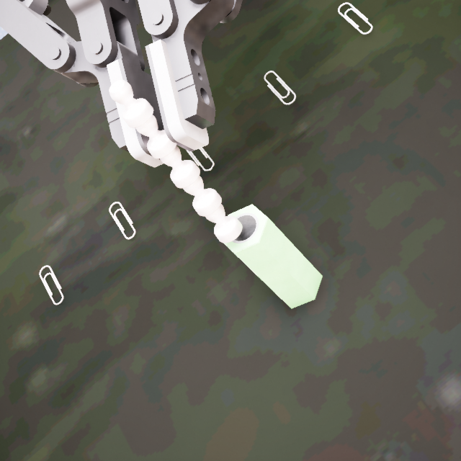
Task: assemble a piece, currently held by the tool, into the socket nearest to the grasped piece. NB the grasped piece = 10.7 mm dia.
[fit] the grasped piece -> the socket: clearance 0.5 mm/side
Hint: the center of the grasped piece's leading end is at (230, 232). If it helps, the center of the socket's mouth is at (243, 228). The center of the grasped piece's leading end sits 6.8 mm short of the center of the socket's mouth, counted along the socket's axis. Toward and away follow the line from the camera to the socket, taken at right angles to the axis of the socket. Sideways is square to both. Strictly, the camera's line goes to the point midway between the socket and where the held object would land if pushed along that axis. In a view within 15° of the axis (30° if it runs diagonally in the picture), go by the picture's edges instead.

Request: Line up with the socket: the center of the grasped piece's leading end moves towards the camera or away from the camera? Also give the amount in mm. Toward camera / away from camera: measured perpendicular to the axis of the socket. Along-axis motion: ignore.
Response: Away, 3.5 mm

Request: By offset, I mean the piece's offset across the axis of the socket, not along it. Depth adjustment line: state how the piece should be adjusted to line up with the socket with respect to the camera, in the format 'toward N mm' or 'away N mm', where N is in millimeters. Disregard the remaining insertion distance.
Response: away 3.5 mm

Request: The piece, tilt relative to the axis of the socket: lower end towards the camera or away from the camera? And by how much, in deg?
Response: Towards, 11°

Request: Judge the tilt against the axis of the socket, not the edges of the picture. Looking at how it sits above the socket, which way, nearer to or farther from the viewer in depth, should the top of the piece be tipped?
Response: Toward the viewer

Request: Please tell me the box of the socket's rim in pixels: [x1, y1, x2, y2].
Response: [230, 215, 256, 241]

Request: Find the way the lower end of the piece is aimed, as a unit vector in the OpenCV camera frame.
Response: [0.50, 0.64, 0.58]

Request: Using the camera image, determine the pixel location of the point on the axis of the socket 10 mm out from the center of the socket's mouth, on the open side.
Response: (230, 215)

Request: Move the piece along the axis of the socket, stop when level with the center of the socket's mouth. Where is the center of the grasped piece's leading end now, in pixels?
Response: (239, 241)

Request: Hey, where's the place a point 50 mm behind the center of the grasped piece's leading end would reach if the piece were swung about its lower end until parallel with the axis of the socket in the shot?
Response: (162, 164)
